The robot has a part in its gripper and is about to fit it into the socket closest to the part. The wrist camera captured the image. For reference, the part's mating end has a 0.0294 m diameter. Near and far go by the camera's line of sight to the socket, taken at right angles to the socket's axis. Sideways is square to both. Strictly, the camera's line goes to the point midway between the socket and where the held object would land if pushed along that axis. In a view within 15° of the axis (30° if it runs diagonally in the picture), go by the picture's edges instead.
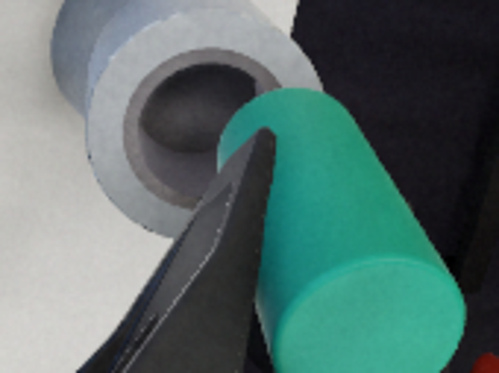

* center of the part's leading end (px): [288, 152]
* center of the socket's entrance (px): [208, 131]
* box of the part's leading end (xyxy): [216, 85, 357, 214]
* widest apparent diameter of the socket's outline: 142 px
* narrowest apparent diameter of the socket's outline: 132 px
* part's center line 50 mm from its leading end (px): [355, 295]
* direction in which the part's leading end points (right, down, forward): [-0.22, -0.32, 0.92]
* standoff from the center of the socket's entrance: 18.0 mm
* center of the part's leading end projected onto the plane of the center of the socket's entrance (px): [271, 125]
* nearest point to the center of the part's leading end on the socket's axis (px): [219, 159]
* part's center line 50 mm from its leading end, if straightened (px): [357, 259]
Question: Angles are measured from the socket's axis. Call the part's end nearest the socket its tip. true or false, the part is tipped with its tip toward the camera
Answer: true
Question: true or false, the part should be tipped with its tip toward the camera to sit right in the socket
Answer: false
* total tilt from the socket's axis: 7 deg
